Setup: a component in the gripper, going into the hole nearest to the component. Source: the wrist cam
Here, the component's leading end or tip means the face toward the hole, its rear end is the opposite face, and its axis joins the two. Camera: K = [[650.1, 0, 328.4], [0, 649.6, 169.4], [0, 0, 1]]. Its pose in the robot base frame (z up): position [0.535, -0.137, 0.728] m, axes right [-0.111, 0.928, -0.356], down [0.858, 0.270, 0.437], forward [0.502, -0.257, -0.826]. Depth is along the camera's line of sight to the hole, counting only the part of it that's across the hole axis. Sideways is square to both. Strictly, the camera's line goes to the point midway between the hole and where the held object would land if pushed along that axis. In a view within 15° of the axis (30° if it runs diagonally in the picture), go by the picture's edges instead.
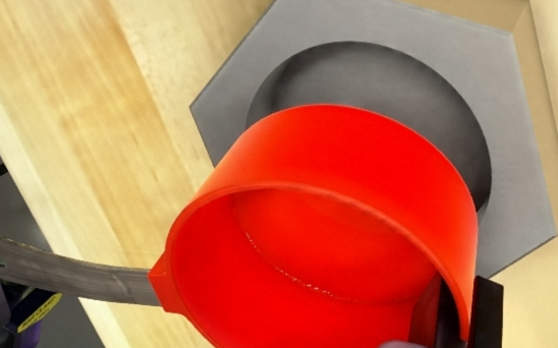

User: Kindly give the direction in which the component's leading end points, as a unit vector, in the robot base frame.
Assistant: [-0.16, -0.10, -0.98]
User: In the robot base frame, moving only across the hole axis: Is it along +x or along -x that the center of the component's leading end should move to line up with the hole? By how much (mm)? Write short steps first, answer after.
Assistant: Move right ≈ -3.9 mm, along [0.38, 0.93, 0.00]
Move farther from the camera ≈ -6.8 mm, along [0.93, -0.38, 0.00]
x: -3.9 × 0.38 + -6.8 × 0.93 = -7.8 mm
Final answer: 7.8 mm -x
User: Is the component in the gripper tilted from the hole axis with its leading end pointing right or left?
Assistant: left
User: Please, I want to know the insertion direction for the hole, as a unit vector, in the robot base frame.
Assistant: [0.00, 0.00, -1.00]
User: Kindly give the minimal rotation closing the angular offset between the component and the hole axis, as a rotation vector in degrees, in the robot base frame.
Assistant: [6, -9, 0]
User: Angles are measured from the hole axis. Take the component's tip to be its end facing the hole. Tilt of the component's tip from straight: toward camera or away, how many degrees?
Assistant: Toward, 7°
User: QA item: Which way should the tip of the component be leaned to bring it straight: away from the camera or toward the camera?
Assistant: The tip should be leaned 7° away from the camera.
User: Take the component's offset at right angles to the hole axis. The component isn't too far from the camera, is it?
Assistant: Yes, it is.
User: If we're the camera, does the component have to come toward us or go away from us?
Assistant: toward us
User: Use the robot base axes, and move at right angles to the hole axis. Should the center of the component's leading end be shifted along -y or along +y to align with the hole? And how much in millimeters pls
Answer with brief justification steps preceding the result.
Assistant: Move right ≈ -3.9 mm, along [0.38, 0.93, 0.00]
Move farther from the camera ≈ -6.8 mm, along [0.93, -0.38, 0.00]
y: -3.9 × 0.93 + -6.8 × -0.38 = -1.0 mm
Final answer: 1.0 mm -y
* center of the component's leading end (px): (346, 211)
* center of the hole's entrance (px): (359, 168)
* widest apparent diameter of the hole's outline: 260 px
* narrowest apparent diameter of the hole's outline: 219 px
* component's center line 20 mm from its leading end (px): (326, 262)
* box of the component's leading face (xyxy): [229, 101, 475, 299]
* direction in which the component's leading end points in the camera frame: [0.28, -0.59, 0.75]
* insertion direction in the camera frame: [0.36, -0.44, 0.83]
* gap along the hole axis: 11.0 mm
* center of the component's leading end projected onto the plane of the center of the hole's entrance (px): (359, 192)
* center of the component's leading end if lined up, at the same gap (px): (346, 185)
